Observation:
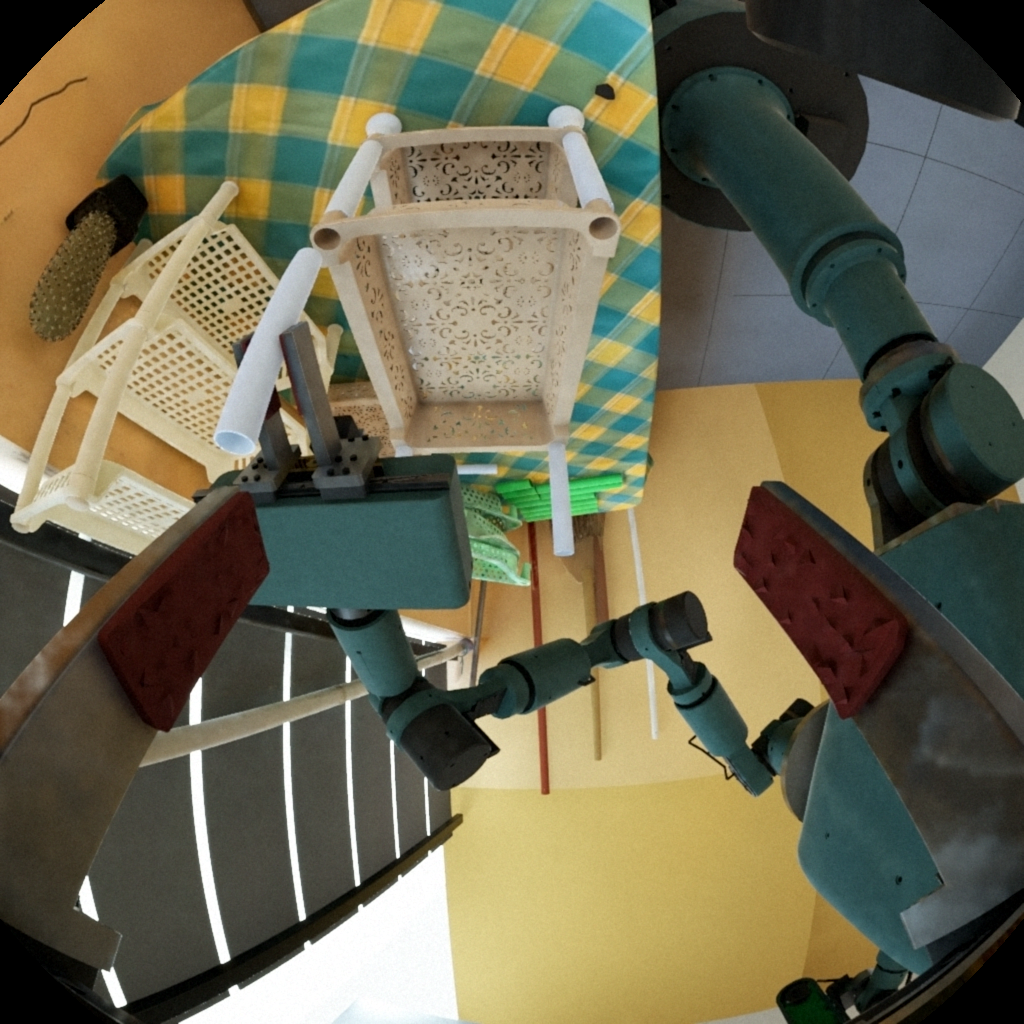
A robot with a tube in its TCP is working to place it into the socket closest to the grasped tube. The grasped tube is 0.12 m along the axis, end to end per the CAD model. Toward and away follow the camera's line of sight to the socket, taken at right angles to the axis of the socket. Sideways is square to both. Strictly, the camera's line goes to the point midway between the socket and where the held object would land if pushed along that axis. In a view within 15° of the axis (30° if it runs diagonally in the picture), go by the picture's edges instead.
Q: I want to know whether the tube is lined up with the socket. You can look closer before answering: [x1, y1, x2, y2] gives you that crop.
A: [230, 210, 390, 370]
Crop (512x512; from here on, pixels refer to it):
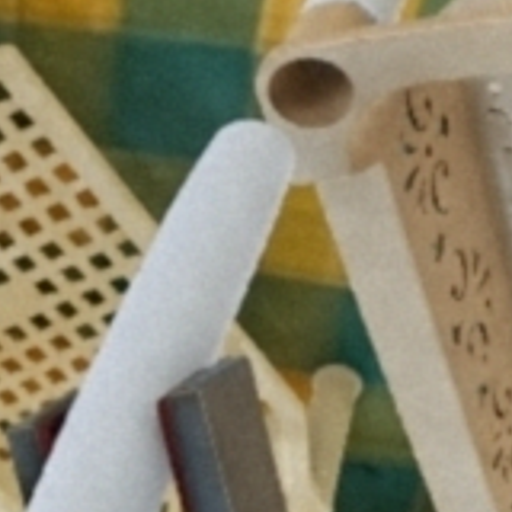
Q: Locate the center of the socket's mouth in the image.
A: (310, 93)
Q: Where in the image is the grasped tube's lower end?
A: (253, 154)
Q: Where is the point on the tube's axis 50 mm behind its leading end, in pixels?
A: (162, 347)
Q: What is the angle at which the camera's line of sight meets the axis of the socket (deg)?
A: 37.4°
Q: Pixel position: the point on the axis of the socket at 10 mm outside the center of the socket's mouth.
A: (297, 125)
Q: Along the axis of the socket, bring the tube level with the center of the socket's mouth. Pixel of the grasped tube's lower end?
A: (276, 101)
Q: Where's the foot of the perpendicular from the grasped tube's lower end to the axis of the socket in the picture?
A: (288, 146)
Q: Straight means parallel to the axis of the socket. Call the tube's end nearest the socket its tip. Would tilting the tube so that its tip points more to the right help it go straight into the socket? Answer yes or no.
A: no
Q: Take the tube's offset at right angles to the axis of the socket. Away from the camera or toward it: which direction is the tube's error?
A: Away from the camera.
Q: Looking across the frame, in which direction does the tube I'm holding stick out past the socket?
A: To the left.
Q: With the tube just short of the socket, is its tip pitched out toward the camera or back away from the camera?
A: Back away from the camera
